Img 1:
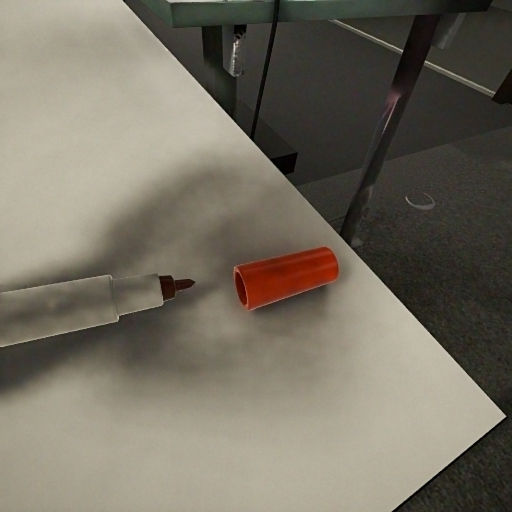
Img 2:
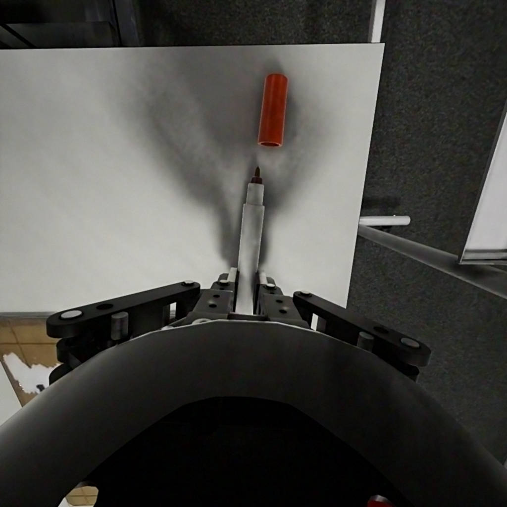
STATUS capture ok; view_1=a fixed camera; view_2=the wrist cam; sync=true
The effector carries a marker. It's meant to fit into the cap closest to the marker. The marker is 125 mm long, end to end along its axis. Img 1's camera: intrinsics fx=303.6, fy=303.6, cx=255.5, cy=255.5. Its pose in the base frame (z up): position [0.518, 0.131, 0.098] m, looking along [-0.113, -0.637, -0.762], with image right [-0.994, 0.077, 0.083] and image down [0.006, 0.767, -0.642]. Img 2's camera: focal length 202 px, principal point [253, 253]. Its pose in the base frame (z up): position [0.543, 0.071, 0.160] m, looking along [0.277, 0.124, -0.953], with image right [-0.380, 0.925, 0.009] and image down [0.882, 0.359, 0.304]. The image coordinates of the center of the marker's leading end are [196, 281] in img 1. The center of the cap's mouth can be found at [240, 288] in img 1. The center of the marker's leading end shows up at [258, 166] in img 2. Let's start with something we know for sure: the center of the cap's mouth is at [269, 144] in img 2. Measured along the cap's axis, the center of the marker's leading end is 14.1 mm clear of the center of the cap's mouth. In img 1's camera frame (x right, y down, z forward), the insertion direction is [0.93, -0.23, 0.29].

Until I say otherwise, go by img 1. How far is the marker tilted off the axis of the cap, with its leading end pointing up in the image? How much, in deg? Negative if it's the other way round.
-4

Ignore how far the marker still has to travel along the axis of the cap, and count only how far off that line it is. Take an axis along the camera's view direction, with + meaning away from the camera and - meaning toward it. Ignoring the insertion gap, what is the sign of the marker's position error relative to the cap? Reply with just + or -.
+

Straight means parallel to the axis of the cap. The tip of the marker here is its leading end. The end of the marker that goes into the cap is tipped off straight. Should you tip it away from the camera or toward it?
toward

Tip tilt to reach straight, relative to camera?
4° toward the camera.
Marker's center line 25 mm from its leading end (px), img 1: [118, 297]
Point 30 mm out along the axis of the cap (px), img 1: [153, 313]
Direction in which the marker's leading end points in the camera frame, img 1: [0.92, -0.16, 0.36]
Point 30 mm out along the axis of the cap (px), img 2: [264, 191]
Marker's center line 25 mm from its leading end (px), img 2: [254, 203]
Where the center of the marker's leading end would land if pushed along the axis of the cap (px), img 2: [260, 143]
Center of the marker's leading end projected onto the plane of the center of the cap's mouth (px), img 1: [234, 271]

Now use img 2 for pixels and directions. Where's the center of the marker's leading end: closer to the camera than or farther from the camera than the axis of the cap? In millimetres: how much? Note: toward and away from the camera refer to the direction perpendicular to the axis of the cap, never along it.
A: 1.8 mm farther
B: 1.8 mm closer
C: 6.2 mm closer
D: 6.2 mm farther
B

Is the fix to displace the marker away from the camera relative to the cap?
Yes

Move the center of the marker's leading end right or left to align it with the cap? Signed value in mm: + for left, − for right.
-6.5
